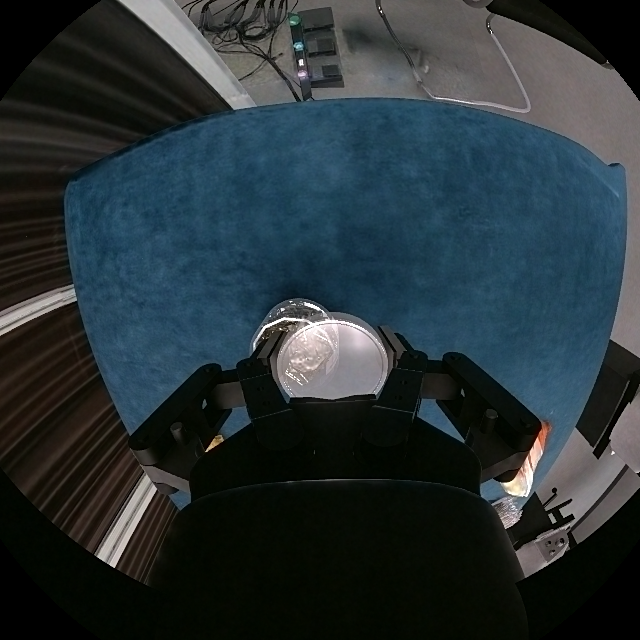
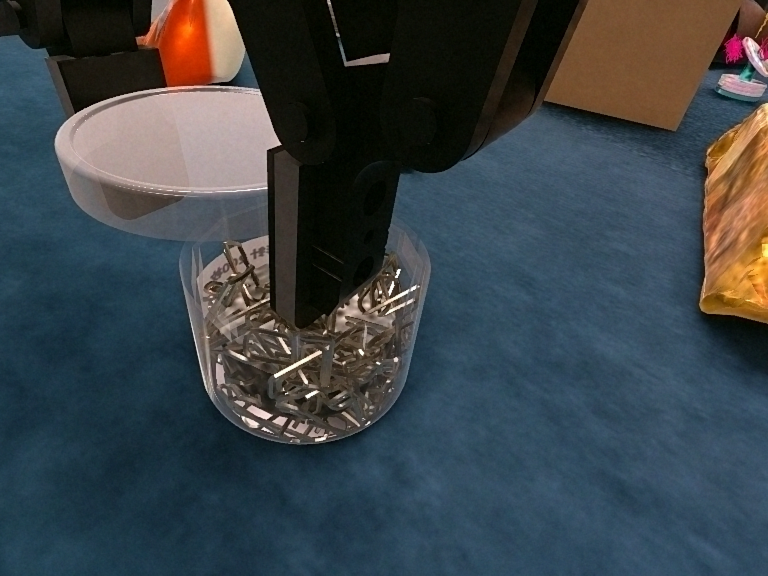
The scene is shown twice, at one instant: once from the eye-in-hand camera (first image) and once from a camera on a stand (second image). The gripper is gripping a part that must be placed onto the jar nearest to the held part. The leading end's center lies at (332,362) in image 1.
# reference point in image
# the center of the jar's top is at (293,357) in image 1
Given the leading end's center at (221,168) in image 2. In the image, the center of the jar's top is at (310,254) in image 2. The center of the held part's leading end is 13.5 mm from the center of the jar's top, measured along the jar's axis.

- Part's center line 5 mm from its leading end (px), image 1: (332,367)
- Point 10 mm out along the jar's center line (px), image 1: (291,365)
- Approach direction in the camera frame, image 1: [0.04, -0.35, 0.94]
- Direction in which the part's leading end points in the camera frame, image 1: [0.03, -0.35, 0.94]
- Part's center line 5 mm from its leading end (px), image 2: (218,146)
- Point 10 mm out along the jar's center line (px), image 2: (310,216)
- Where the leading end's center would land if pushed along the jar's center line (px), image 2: (227,220)
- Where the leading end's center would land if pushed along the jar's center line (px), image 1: (332,351)
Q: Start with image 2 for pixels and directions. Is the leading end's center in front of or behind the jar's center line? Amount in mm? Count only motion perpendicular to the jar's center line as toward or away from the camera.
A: Behind, 14.9 mm
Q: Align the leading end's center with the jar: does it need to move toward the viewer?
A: Yes
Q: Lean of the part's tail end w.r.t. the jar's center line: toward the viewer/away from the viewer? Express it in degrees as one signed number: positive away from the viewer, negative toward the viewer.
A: 0
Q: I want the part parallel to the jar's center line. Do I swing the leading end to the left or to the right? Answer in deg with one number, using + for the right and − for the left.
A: 0
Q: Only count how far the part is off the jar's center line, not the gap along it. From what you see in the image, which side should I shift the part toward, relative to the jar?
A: The right
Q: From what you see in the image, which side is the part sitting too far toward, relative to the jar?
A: The left
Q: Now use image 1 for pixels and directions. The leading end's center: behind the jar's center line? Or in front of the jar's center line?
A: In front
